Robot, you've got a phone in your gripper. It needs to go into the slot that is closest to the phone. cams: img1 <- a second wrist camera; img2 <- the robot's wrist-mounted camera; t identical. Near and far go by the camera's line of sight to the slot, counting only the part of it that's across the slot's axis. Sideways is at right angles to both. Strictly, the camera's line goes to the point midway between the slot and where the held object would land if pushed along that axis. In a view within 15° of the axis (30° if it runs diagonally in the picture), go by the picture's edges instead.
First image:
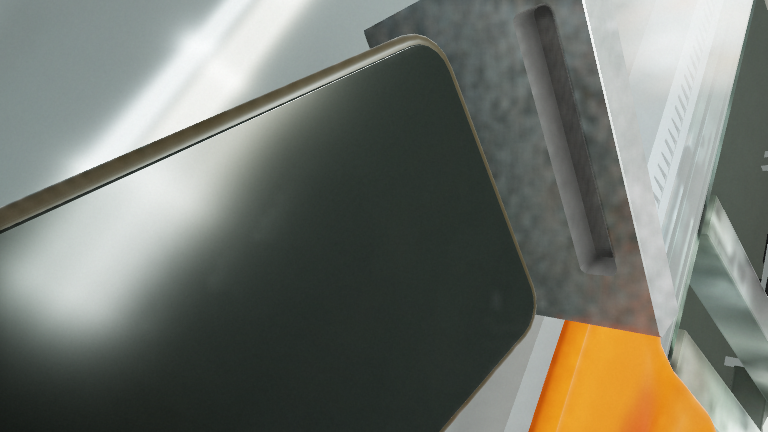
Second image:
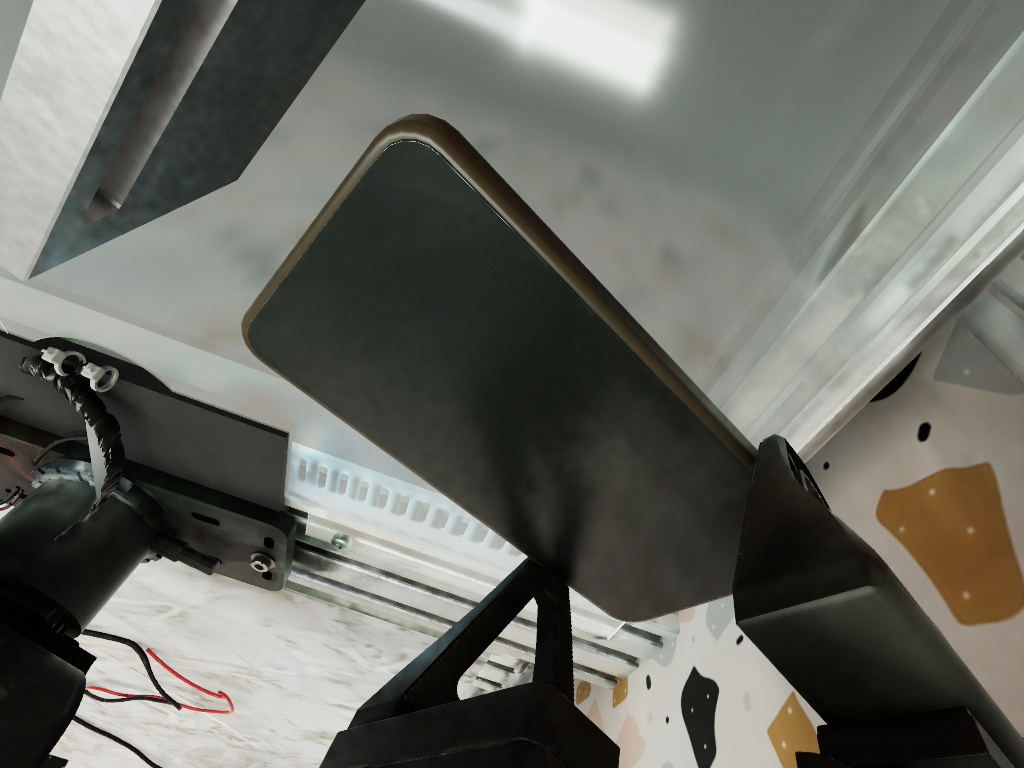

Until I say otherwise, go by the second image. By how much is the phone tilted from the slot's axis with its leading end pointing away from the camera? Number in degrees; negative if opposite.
1
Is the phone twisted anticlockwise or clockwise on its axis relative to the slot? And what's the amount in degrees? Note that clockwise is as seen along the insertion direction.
anticlockwise, 1°
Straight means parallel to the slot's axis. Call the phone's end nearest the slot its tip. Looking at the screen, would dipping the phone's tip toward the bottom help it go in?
No
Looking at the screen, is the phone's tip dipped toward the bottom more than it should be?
Yes
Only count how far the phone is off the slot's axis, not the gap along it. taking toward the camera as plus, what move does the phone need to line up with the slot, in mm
+5.7 mm
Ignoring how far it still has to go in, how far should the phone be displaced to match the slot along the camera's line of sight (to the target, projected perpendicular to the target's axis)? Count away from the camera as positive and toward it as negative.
-5.7 mm
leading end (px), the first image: (483, 184)
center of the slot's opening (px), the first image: (567, 152)
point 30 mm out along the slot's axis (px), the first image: (507, 197)
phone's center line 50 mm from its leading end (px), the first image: (326, 306)
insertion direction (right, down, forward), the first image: [0.70, -0.44, 0.56]
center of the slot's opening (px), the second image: (171, 86)
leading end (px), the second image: (307, 230)
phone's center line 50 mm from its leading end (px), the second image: (475, 375)
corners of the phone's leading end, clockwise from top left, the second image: (388, 116), (404, 106), (252, 307), (232, 326)
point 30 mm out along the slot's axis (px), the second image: (302, 213)
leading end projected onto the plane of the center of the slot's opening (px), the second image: (173, 102)
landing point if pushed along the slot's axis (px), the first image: (551, 138)
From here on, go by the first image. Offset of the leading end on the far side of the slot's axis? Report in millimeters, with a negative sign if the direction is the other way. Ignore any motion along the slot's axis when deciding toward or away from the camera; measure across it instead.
1.3
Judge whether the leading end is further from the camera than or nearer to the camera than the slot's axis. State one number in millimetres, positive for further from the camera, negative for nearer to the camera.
1.3
